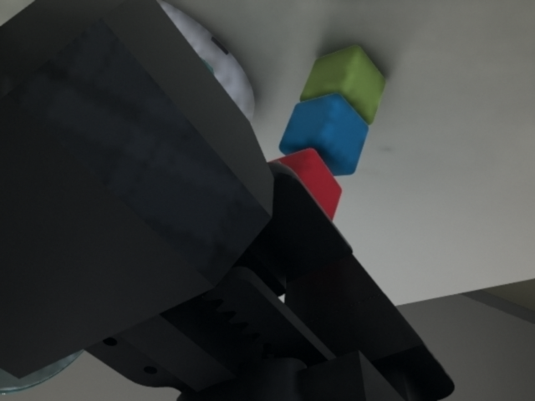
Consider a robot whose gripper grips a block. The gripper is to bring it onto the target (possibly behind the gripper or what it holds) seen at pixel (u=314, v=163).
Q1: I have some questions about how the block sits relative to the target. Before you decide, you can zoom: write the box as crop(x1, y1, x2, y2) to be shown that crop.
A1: crop(210, 110, 350, 250)
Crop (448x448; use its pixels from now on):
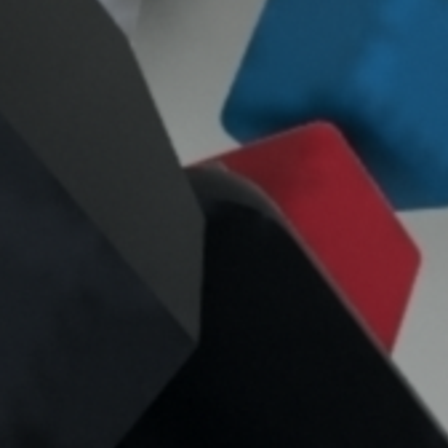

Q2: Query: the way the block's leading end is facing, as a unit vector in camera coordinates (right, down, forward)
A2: [0.34, -0.71, 0.62]

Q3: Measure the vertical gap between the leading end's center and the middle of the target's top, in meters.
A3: 0.0094 m

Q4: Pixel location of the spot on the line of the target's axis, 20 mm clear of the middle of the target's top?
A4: [286, 301]

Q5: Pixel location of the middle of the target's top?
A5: [334, 170]

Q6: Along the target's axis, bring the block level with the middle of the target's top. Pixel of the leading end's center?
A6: [321, 146]

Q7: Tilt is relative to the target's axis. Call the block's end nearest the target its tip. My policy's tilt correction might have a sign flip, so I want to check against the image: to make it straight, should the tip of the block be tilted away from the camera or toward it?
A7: The tip should be tilted toward the camera.

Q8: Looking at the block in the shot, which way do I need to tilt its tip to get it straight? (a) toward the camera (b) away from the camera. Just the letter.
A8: a

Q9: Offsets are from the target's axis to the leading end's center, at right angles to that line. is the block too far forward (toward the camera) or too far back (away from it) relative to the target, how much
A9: too far forward, 5.2 mm

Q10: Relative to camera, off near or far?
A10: Near

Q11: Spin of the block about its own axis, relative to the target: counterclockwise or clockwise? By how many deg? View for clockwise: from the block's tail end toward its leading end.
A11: clockwise, 1 degree

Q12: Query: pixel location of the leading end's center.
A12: [298, 208]
